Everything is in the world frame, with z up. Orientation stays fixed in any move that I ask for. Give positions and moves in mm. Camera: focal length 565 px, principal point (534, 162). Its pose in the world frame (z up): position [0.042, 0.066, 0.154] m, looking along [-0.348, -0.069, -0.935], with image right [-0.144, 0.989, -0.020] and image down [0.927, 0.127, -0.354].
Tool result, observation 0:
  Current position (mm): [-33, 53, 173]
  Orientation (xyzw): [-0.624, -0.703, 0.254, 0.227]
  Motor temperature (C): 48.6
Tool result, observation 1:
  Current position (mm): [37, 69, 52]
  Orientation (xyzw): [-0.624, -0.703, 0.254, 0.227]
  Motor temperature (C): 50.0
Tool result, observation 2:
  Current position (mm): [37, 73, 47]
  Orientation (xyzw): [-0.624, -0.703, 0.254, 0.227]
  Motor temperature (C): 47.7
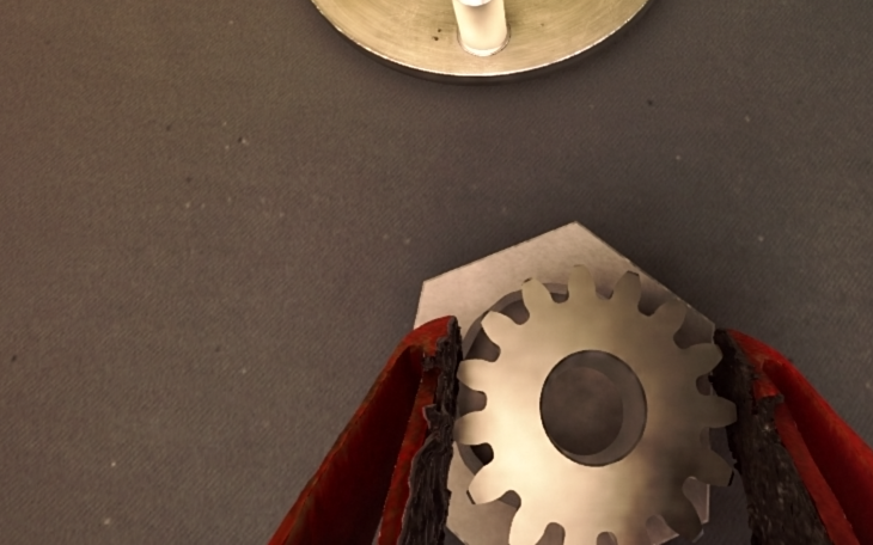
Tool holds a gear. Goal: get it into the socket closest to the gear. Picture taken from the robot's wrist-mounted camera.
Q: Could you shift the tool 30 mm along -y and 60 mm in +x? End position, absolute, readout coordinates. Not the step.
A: [97, 43, 47]
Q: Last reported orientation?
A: [-0.624, -0.703, 0.254, 0.227]
